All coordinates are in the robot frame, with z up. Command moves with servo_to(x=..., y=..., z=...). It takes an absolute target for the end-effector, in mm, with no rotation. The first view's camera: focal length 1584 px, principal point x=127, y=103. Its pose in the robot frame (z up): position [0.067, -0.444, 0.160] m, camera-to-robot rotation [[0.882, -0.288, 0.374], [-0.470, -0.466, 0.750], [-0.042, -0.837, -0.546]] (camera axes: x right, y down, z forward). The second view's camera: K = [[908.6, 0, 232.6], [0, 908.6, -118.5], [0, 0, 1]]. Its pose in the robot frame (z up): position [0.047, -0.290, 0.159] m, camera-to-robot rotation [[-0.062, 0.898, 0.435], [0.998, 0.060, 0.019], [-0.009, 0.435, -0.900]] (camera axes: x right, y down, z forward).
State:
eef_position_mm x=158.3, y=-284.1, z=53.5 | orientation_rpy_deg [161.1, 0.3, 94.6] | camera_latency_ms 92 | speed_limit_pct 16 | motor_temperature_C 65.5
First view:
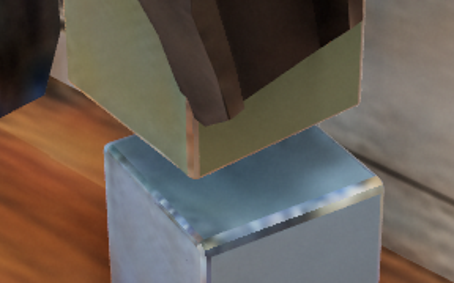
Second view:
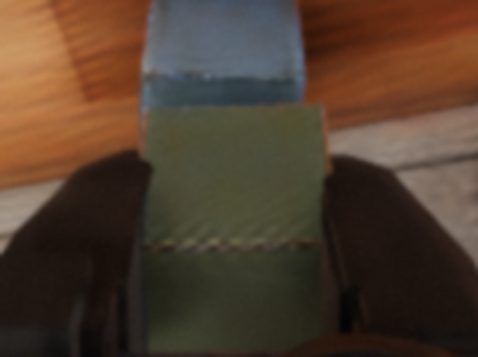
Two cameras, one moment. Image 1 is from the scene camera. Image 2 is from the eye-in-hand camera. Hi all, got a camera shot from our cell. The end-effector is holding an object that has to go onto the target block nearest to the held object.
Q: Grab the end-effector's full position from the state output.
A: x=158.3, y=-284.1, z=53.5
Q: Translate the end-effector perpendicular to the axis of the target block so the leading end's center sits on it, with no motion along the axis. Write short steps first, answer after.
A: Now at x=158.3, y=-284.1, z=53.5
Move by x=2.3, y=-3.5, z=0.0
x: 158.3 + 2.3 = 160.6
y: -284.1 - 3.5 = -287.6
z: 53.5 + 0.0 = 53.5
So: servo_to(x=160.6, y=-287.6, z=53.5)
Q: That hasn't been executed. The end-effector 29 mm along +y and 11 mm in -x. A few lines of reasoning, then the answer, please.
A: Now at x=158.3, y=-284.1, z=53.5
Move by x=-11.0, y=29.0, z=0.0
x: 158.3 - 11.0 = 147.3
y: -284.1 + 29.0 = -255.1
z: 53.5 + 0.0 = 53.5
So: servo_to(x=147.3, y=-255.1, z=53.5)
